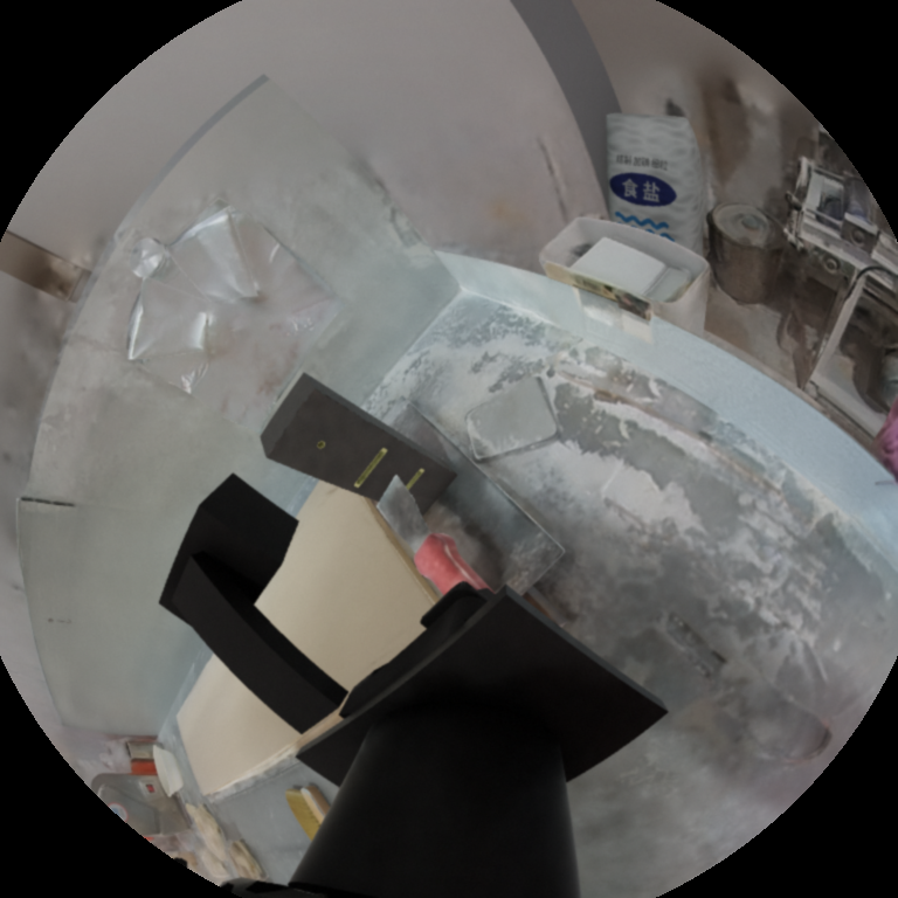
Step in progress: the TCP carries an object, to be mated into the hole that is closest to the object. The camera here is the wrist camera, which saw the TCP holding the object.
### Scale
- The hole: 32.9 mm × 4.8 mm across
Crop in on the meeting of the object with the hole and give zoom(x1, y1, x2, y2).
zoom(290, 420, 480, 610)
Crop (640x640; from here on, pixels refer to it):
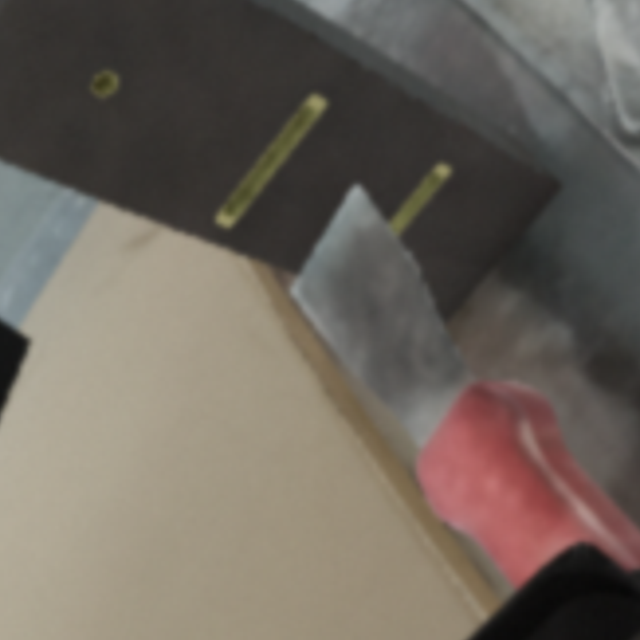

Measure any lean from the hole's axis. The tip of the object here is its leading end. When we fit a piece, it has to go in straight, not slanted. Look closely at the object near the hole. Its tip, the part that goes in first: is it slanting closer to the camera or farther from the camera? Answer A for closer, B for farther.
B

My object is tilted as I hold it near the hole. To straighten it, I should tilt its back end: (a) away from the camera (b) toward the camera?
a

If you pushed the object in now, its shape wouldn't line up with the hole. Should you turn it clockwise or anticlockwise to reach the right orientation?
Turn it clockwise.

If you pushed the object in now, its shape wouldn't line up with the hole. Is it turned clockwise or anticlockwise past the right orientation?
It's turned anticlockwise past it.

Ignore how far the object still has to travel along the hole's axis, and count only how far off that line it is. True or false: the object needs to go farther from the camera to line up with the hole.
True

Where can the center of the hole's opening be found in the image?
(270, 162)

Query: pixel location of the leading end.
(322, 237)

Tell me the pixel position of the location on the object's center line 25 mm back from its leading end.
(378, 313)

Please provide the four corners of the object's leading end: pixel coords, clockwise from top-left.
(353, 182), (357, 183), (294, 290), (289, 289)

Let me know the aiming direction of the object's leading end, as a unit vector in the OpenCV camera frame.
[-0.56, -0.52, 0.65]

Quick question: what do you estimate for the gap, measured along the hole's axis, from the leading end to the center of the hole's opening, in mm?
30 mm

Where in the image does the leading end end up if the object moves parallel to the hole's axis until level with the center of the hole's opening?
(263, 156)

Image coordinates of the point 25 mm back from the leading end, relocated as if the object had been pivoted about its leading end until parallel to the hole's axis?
(381, 315)

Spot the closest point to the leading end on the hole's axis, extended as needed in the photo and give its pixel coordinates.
(329, 243)

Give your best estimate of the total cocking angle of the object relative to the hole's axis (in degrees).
2°
